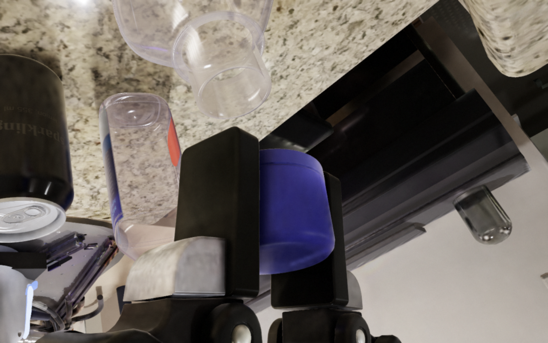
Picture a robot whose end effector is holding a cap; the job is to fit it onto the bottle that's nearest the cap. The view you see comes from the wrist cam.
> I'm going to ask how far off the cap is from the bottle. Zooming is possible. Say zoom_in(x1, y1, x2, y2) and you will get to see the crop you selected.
zoom_in(80, 40, 360, 320)
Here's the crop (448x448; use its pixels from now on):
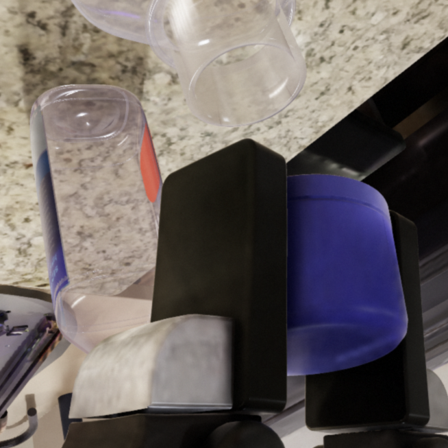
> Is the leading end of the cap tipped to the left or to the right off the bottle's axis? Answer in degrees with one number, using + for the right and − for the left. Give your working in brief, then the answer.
Leading end at (300, 221)
20 mm back along its center line: (313, 332)
If it were straight, that would be at (339, 326)
The difference has a component of 26.5 px to the left
At about 6.3 px/mm, that's 26.5 / 6.3 = 4.2 mm
Its back end leans asin(4.2 / 20) = 12° that way, so its leading end points to the right
Answer: 12
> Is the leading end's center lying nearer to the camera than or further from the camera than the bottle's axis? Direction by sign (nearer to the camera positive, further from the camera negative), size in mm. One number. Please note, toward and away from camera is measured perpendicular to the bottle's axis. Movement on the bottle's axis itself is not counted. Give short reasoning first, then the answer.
Leading end at (300, 221), bottle at (247, 86)
Gap along the axis ≈ 33.6 mm
Pushed straight on, it lands at (248, 80)
Its miss has a component of 4.9 px nearer to the camera
Scale that way ≈ 3.32 px/mm
Offset = 4.9 / 3.32 = 1.5 mm
Answer: 1.5
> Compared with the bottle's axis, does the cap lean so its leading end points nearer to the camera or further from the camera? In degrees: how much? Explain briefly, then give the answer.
If it were straight, the cap would be seen about 63° from end-on
It's seen about 61° from end-on
Its back end leans 63 - 61 = 2° nearer to the camera, so its leading end points further from the camera
Answer: 2° further
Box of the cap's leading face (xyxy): [211, 172, 388, 260]
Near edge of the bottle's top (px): (231, 43)
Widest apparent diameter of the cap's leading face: 177 px
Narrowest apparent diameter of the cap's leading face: 85 px
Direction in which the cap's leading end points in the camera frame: [-0.11, -0.86, 0.49]
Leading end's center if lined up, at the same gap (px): (299, 226)
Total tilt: 12°
